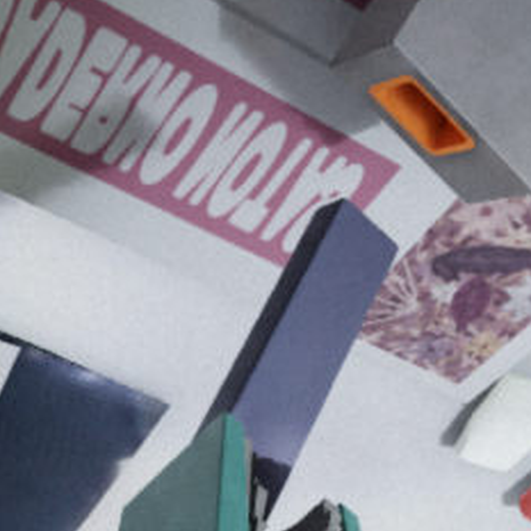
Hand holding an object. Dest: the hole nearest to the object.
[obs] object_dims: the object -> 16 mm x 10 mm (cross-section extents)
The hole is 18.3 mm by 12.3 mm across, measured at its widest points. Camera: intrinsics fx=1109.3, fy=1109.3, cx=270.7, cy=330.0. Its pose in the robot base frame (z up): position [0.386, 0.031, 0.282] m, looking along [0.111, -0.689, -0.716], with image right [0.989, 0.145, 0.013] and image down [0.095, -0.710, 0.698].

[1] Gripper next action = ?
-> Swing the object's tail end 3 deg left and 8 deg away from the camera, pivoting on its leading end. Roll it 3 deg clockwise, as seen from its tail end. Move the object 2.5 mm away from the camera. Then slide it straight in.
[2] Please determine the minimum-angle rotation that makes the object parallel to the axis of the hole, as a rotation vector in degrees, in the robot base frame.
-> [7, -5, 2]
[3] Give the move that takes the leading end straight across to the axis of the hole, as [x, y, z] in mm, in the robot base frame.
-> [-0.5, -2.1, -1.4]
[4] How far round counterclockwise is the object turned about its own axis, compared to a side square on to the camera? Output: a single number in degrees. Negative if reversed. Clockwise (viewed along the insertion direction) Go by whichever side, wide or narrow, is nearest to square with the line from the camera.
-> -26
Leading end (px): x=358, y=227
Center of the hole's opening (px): x=421, y=117
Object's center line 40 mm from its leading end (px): x=271, y=396
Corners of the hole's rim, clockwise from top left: x=373, y=92, x=411, y=80, x=470, y=142, x=431, y=151
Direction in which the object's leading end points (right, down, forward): [0.42, -0.79, 0.44]
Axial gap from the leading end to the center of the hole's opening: 29.4 mm
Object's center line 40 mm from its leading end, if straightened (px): x=254, y=399
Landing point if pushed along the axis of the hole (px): x=427, y=112
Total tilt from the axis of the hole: 9 deg
